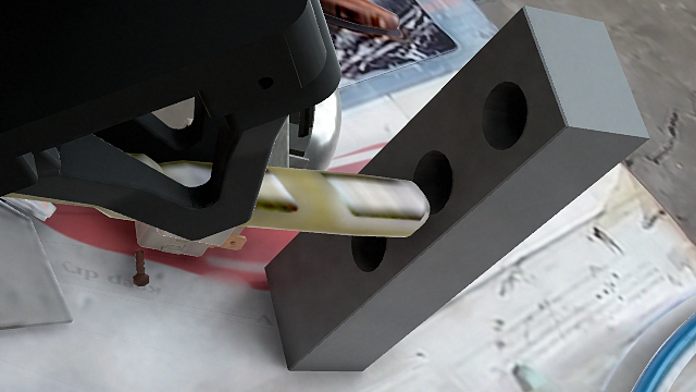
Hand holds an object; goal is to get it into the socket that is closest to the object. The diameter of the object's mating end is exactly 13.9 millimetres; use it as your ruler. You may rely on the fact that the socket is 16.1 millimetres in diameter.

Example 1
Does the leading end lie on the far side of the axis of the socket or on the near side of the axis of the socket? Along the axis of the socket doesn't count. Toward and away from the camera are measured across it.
Near side
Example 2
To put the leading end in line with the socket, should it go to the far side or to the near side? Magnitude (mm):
Far side, 6.1 mm
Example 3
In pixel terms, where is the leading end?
(422, 210)
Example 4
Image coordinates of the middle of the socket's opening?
(432, 182)
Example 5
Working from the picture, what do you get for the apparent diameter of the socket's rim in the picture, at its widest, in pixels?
65 px
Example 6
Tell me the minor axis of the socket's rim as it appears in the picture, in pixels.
39 px
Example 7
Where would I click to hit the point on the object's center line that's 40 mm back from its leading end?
(279, 198)
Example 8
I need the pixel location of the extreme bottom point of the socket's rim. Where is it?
(428, 215)
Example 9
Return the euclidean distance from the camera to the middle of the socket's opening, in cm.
33.7 cm
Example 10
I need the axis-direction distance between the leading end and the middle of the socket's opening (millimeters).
6.7 mm
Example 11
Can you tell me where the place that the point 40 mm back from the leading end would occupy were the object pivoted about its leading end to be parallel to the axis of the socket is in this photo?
(281, 196)
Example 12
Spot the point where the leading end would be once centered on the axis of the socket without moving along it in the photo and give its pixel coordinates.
(410, 180)
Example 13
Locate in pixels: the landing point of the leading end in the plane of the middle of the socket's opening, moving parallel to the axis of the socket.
(444, 212)
